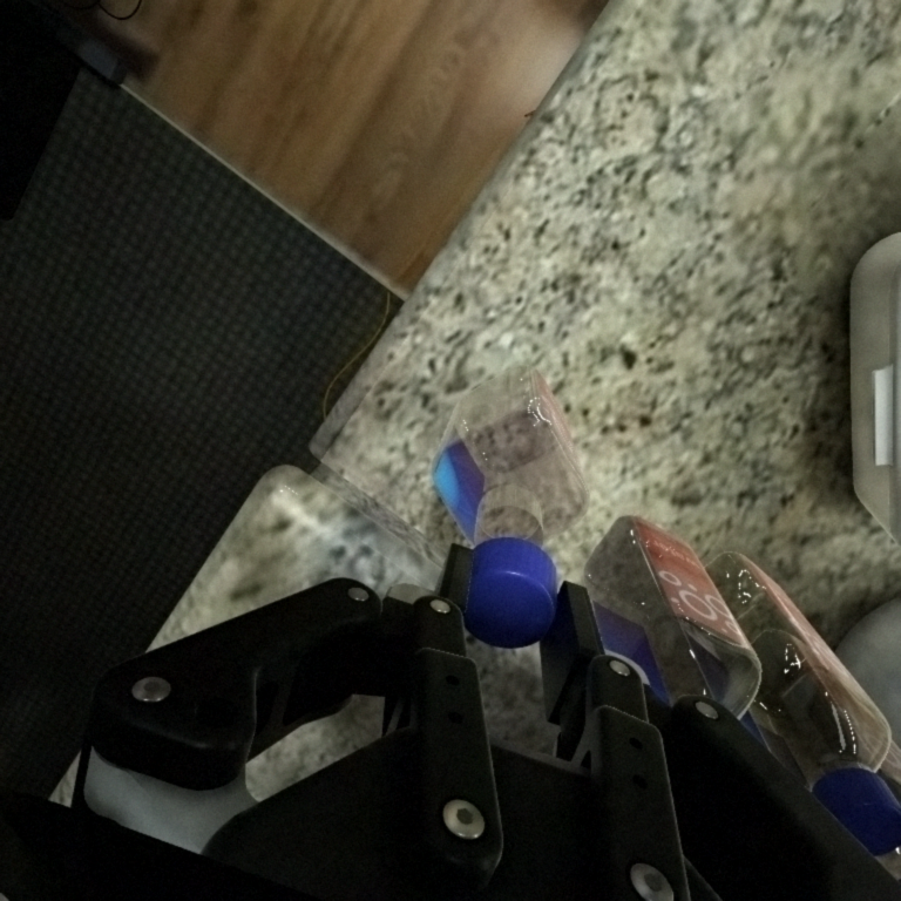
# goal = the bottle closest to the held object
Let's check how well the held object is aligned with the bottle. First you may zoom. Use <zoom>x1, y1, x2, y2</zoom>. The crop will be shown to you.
<zoom>430, 460, 620, 650</zoom>
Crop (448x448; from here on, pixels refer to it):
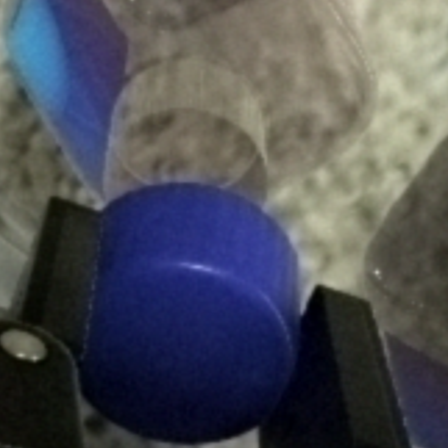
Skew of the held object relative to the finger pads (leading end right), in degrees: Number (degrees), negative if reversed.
0
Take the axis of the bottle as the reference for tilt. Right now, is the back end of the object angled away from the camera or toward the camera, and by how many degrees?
Away from the camera, 7 degrees
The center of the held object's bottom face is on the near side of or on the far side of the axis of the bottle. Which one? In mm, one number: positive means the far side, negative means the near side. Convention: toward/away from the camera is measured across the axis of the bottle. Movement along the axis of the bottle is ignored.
0
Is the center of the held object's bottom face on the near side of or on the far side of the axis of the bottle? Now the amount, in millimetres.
0 mm
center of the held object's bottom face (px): [186, 277]
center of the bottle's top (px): [184, 183]
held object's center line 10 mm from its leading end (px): [181, 325]
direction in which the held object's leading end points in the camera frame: [0.16, -0.41, 0.90]
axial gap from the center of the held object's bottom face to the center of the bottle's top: 29 mm
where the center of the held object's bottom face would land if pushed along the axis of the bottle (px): [188, 181]
